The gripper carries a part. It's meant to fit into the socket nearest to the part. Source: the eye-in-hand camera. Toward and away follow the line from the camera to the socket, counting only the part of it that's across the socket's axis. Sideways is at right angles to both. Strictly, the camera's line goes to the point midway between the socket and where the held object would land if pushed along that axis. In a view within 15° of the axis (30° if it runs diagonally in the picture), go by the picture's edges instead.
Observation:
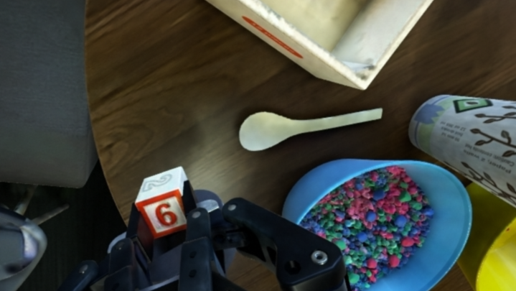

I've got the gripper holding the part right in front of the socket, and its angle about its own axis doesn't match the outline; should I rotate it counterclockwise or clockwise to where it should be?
Rotate it 7° counterclockwise.
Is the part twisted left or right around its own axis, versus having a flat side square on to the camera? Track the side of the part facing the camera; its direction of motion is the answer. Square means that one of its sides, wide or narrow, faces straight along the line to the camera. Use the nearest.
Left
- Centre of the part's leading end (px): (176, 218)
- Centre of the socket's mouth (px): (175, 228)
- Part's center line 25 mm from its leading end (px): (162, 188)
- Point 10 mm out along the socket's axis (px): (167, 218)
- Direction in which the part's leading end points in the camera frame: [0.35, 0.89, 0.30]
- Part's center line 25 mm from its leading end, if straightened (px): (157, 192)
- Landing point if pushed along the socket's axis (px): (179, 222)
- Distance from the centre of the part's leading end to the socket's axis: 5.2 mm
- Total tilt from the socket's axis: 10°
